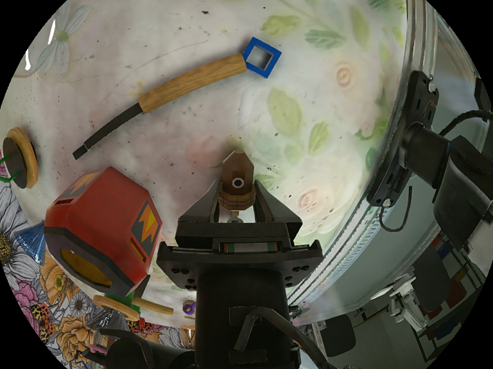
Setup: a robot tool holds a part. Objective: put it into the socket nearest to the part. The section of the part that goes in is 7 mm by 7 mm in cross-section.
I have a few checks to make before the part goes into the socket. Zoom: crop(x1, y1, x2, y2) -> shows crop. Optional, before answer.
crop(170, 170, 270, 270)
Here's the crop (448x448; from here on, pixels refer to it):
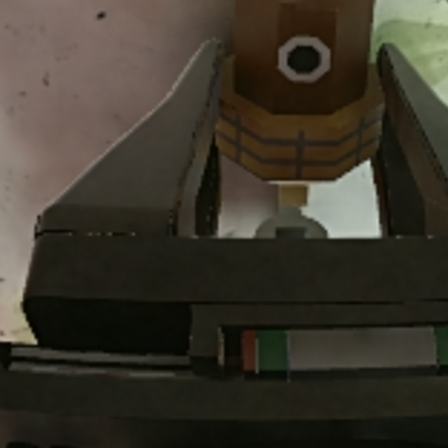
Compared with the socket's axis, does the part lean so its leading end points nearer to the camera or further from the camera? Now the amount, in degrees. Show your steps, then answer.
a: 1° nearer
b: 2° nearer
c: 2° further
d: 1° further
If it were straight, the part would be seen about 49° from end-on
It's seen about 51° from end-on
Its rear end leans 51 - 49 = 2° further from the camera, so its leading end points nearer to the camera
Answer: b
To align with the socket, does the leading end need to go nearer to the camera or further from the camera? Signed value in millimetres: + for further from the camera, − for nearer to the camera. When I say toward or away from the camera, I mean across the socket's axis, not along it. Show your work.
Leading end at (293, 197), socket at (291, 239)
Gap along the axis ≈ 8.8 mm
Pushed straight in, it lands at (292, 223)
Its miss has a component of 15.4 px further from the camera
Scale that way ≈ 2.8 px/mm
Offset = 15.4 / 2.8 = 5.5 mm
Answer: -5.5
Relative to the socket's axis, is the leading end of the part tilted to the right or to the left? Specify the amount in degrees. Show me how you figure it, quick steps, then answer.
Leading end at (293, 197)
30 mm back along its center line: (298, 91)
If it were straight, that would be at (297, 94)
The difference has a component of 1.4 px to the right
At about 4.55 px/mm, that's 1.4 / 4.55 = 0.3 mm
Its rear end leans asin(0.3 / 30) = 1° that way, so its leading end points to the left
Answer: 1° left
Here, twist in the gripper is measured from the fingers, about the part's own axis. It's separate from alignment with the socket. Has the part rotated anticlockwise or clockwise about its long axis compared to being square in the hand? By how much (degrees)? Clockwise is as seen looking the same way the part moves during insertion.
Can't tell exactly from this view: somewhere between 29° clockwise and 5° anticlockwise. I'd look again from closer, or from another side.
